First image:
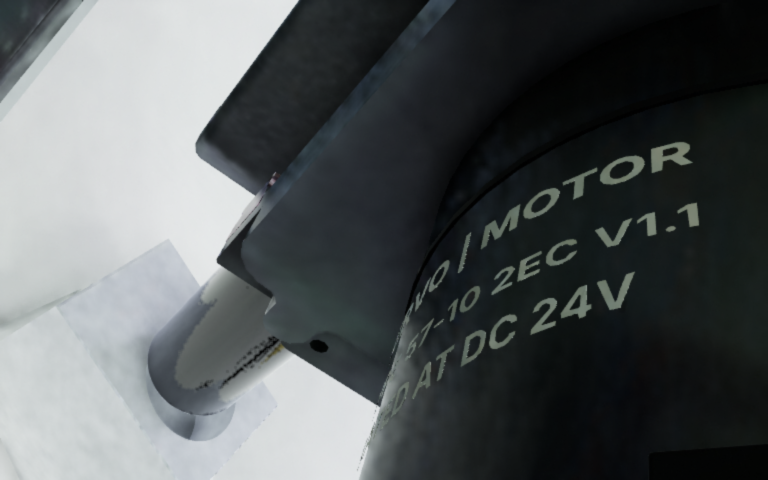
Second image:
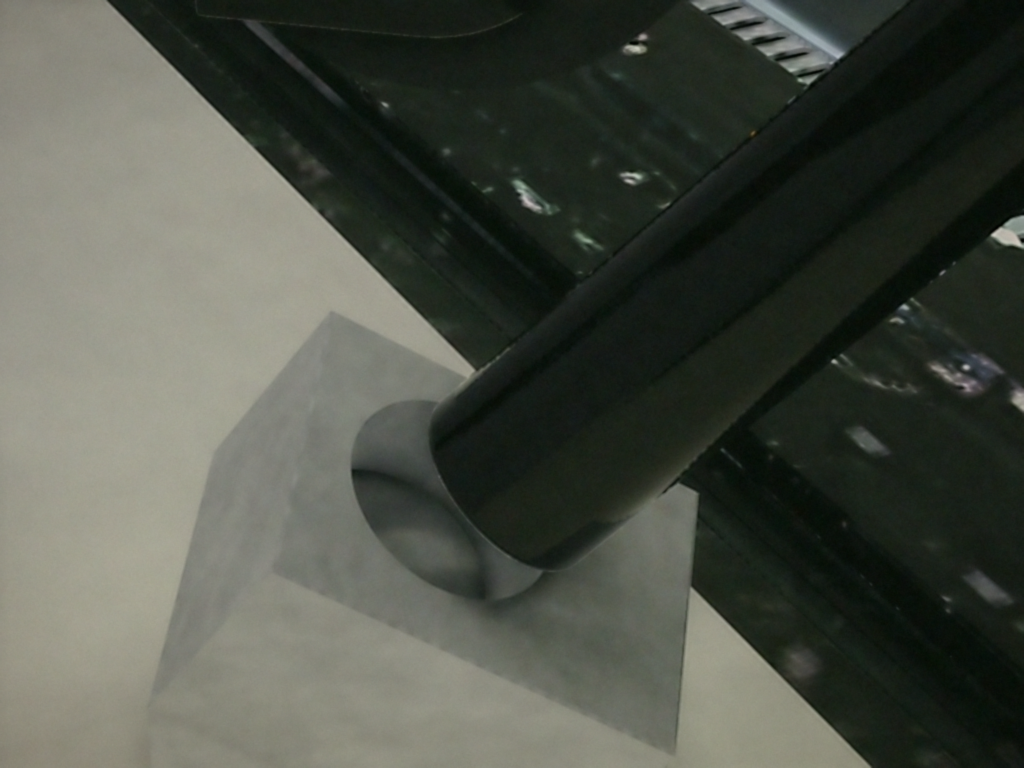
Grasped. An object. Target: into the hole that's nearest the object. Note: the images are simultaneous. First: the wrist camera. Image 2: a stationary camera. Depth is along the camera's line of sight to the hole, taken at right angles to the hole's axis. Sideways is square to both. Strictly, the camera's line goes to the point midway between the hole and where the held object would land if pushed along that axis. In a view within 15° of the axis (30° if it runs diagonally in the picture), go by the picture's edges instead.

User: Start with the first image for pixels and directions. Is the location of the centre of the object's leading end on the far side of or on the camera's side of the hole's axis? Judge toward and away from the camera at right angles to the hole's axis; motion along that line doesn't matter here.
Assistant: camera's side
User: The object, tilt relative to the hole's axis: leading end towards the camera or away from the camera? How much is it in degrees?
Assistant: away, 14°
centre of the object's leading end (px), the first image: (195, 367)
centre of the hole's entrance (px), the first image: (193, 385)
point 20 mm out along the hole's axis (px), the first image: (231, 367)
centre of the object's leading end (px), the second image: (500, 488)
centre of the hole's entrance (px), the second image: (453, 497)
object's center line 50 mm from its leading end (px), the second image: (714, 312)
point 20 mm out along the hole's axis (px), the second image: (514, 434)
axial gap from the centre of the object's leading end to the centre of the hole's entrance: 6.5 mm
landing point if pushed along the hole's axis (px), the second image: (481, 508)
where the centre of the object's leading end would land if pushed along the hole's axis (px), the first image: (183, 373)
